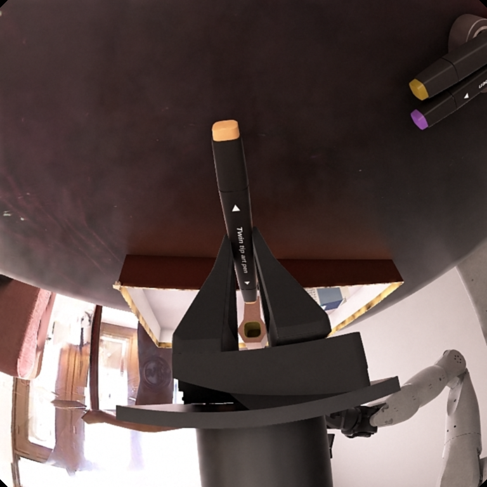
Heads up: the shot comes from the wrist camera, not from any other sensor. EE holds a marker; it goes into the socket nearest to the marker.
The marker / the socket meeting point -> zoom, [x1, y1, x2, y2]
[190, 250, 300, 360]
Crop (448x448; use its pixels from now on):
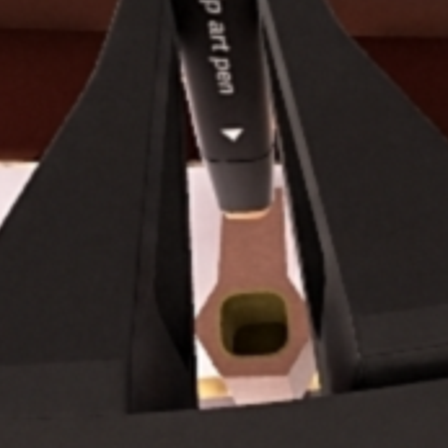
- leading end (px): [245, 198]

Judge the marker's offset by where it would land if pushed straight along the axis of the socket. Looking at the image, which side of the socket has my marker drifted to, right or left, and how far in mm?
Right, 6.9 mm

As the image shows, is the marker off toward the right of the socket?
Yes

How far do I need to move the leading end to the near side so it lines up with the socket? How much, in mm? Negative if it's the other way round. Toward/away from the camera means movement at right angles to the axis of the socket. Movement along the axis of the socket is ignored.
1.3
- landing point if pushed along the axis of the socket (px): [274, 313]

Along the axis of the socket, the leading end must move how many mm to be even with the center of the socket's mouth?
Unclear from this far: about 71 to 102 mm. A closer look would help.
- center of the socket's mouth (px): [253, 323]

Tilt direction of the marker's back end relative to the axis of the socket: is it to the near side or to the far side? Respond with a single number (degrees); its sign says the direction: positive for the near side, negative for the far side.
-3

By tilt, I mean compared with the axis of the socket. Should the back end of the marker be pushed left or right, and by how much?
Left, 3°

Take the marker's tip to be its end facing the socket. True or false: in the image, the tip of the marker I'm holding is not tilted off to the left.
False
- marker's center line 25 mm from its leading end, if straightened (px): [233, 148]
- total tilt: 4°
